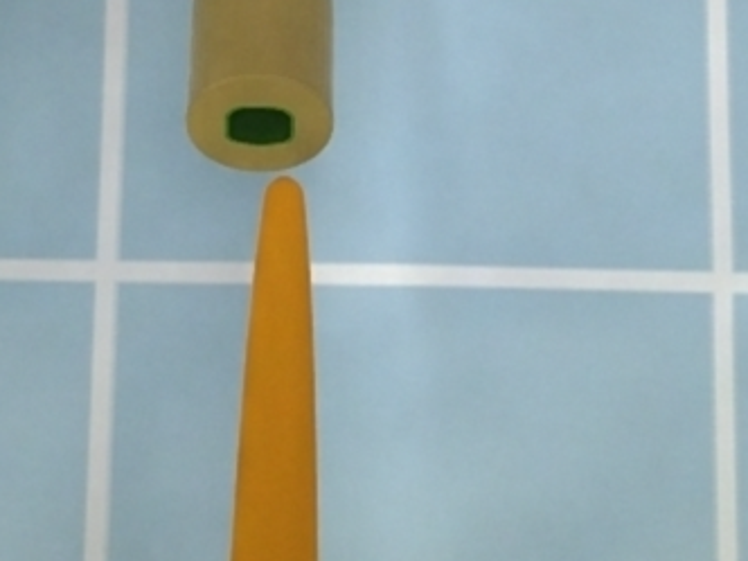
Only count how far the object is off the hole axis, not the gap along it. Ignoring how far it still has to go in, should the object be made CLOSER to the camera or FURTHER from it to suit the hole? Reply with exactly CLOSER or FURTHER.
FURTHER
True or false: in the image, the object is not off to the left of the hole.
True
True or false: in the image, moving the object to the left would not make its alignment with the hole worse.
True
